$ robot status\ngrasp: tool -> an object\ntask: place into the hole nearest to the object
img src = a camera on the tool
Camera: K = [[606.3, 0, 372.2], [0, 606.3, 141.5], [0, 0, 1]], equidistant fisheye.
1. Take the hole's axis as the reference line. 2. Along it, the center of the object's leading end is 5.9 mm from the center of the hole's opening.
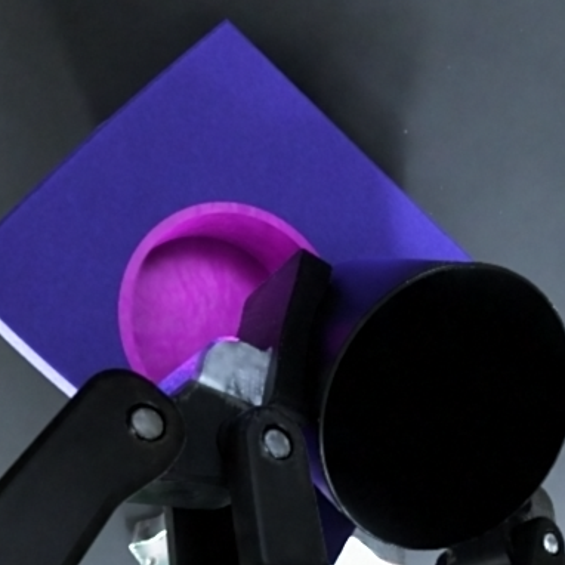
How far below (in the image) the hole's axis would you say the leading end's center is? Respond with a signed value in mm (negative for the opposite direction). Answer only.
+15.6
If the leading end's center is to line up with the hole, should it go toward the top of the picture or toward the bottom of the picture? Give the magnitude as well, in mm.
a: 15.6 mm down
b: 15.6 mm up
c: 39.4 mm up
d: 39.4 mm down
b
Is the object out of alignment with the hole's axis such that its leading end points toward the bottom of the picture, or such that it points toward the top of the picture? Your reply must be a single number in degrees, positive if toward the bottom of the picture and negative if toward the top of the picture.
-14
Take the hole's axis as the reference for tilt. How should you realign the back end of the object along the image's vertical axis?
Tilt it up
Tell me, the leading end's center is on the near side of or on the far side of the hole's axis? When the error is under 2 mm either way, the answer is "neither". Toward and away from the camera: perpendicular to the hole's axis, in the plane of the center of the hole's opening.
Far side
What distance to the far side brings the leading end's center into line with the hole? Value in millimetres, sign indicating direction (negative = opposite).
-21.1
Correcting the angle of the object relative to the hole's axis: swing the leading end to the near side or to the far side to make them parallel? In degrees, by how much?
Near side, 13 deg
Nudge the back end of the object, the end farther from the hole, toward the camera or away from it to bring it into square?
Away from it
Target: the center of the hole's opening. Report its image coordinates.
x=238, y=317
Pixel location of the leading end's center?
x=341, y=357
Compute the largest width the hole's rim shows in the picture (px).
219 px
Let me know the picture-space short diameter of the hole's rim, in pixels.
198 px
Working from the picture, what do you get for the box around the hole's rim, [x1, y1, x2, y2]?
[130, 212, 333, 426]
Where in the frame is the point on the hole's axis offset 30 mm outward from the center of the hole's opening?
x=296, y=295
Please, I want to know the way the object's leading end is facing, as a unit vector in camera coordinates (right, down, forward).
[-0.43, 0.13, 0.89]
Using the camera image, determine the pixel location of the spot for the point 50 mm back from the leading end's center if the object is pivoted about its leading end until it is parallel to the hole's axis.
x=486, y=326
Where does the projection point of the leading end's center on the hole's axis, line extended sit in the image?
x=247, y=314
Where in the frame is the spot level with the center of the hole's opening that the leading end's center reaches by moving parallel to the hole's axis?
x=329, y=359
